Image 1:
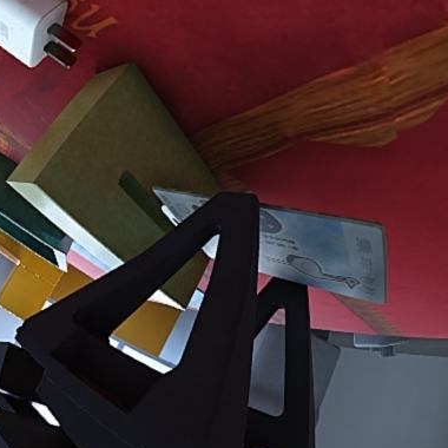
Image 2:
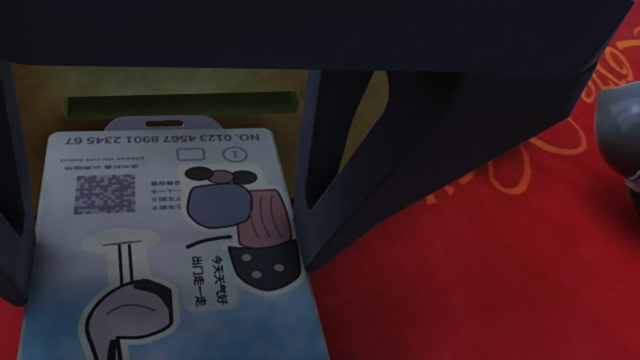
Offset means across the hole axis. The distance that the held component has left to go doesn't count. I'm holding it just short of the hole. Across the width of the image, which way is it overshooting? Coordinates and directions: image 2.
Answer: To the left.
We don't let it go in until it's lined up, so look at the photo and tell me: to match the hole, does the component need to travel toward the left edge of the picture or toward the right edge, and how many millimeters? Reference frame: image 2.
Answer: Toward the right edge, 6.1 mm
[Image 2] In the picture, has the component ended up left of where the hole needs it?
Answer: Yes
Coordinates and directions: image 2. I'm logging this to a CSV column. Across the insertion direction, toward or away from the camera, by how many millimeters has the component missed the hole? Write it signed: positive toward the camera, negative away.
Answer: -2.2
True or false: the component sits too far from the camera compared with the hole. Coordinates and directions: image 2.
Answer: True
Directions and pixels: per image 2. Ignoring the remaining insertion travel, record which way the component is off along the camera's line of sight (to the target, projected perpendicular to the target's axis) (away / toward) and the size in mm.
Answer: Away, 2.2 mm
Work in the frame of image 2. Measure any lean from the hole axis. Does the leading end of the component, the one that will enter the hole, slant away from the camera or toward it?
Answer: away
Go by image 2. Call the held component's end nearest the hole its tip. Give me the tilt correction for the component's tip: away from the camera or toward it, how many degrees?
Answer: Toward the camera, 4°
